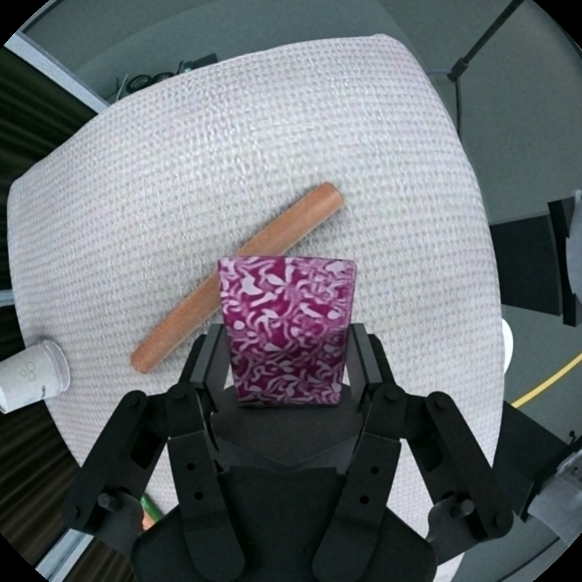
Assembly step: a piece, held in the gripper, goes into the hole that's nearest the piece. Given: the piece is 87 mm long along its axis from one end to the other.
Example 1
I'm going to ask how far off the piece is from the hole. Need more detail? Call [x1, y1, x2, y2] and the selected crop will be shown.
[190, 220, 440, 470]
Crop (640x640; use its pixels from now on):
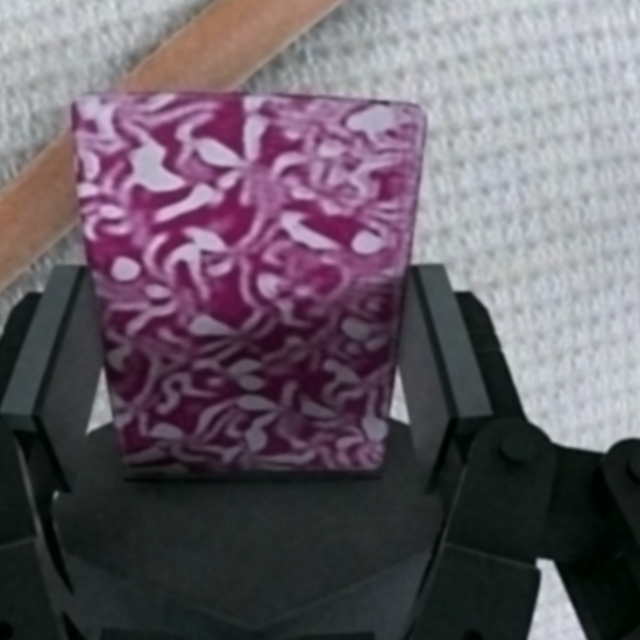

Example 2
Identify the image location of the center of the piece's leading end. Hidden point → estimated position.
x=254, y=474

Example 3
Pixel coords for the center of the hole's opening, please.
x=252, y=480

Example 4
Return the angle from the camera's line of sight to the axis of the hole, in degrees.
59

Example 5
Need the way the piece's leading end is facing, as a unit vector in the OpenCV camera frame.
[0.02, 0.92, 0.39]

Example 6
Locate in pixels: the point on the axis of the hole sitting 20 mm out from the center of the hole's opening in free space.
x=251, y=401

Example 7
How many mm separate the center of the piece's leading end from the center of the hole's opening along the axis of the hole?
2.0 mm

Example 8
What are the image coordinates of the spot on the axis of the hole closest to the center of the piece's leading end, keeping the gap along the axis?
x=252, y=473

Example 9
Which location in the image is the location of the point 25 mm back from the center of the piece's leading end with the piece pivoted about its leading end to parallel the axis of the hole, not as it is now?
x=252, y=373

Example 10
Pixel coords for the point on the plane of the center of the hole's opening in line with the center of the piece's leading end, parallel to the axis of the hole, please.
x=254, y=481

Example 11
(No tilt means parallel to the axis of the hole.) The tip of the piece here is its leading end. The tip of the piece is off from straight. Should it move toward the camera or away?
toward

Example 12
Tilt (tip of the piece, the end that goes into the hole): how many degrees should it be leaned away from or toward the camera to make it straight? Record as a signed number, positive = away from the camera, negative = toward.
-18°

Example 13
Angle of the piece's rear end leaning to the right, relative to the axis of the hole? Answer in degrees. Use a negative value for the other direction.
-1

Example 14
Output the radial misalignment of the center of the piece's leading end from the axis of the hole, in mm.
0.7
